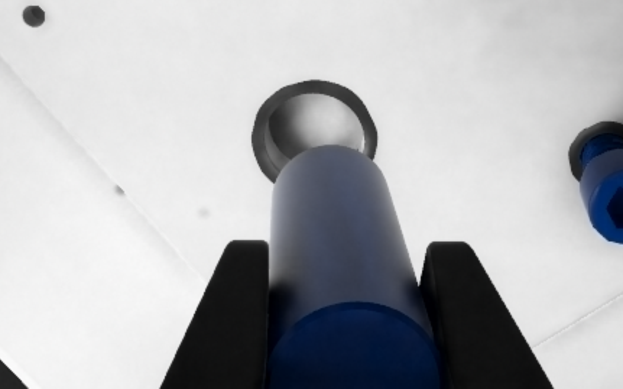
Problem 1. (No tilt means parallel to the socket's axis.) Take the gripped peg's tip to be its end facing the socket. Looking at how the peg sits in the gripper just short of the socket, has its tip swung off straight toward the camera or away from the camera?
Its tip has swung 8° away from the camera.
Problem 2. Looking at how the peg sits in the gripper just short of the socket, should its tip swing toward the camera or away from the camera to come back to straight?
Its tip should swing 8° toward the camera.
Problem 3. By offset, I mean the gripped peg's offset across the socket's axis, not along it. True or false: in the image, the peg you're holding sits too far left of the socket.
False
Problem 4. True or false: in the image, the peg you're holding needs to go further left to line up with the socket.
True
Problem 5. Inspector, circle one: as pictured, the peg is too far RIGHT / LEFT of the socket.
Right
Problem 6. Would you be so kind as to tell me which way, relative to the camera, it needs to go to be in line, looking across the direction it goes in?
Away from the camera
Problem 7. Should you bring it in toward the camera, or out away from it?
Out away from it
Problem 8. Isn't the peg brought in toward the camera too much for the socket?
Yes
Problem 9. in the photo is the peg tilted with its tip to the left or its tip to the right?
left
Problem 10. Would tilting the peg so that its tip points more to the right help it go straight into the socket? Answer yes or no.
yes
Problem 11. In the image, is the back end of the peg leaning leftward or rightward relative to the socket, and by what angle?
Rightward, 5°
